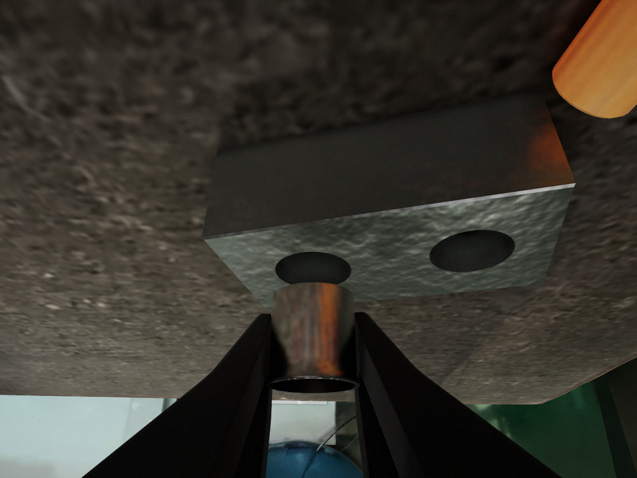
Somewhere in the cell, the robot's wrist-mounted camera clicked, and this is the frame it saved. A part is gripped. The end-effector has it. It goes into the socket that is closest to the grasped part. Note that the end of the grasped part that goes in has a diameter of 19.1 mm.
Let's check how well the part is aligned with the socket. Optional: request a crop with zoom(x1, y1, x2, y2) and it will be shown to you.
zoom(180, 170, 460, 450)
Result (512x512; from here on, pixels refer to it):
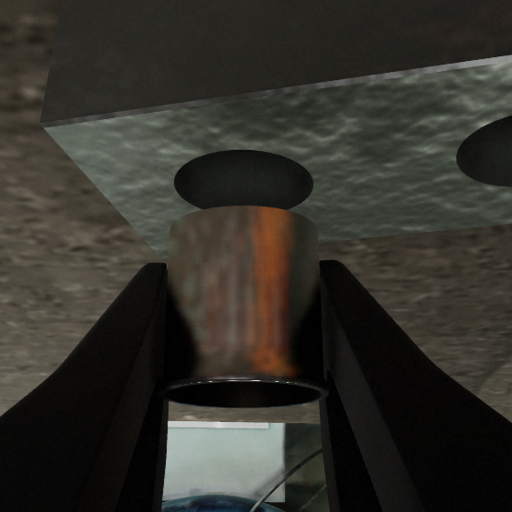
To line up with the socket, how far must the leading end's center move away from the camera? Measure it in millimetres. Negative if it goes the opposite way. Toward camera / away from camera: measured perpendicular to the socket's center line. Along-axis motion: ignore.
12.9
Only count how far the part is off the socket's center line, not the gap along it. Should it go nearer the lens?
No
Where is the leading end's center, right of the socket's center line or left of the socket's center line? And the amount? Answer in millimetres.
right, 0.2 mm
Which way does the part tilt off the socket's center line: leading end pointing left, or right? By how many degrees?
left, 1 degree
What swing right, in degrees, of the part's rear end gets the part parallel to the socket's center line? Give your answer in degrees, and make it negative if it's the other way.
-1
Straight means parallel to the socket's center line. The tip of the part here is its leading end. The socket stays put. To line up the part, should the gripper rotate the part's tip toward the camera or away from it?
Rotate the tip 6° away from the camera.
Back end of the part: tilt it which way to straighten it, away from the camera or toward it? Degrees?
Toward the camera, 6°
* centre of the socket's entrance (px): (243, 185)
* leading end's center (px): (243, 232)
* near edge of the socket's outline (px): (244, 149)
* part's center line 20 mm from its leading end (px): (243, 392)
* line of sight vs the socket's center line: 62 degrees
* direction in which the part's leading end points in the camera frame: [0.00, -0.89, 0.45]
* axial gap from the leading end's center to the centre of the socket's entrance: 13.8 mm
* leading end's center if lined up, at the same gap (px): (241, 270)
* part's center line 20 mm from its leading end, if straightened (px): (240, 388)
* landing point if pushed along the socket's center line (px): (245, 141)
